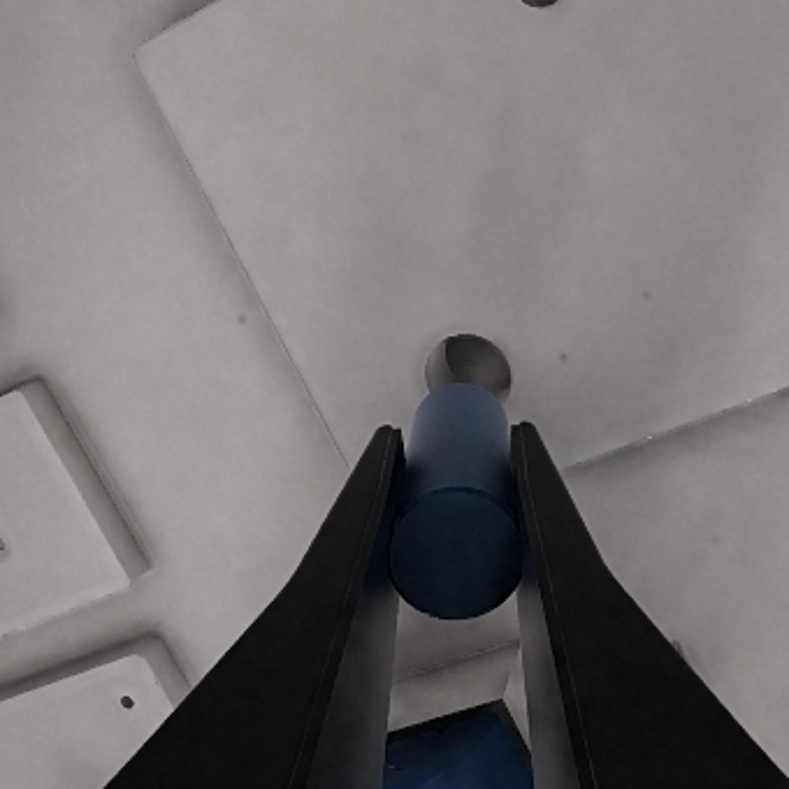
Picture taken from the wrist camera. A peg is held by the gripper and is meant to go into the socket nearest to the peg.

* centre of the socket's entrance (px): (467, 376)
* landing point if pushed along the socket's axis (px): (494, 379)
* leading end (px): (460, 429)

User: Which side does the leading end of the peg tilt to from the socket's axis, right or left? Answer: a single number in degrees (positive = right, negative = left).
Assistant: -15

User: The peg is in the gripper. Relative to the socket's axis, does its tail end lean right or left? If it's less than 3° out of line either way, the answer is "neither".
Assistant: right
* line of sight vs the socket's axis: 25°
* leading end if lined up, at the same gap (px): (430, 426)

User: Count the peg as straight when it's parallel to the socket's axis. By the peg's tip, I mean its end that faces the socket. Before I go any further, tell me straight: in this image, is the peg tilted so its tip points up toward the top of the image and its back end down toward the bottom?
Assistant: No
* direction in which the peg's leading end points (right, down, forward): [-0.09, -0.14, 0.99]
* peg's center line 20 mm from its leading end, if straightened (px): (424, 483)
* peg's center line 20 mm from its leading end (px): (459, 469)
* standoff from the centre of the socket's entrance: 24.4 mm
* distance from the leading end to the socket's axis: 5.1 mm
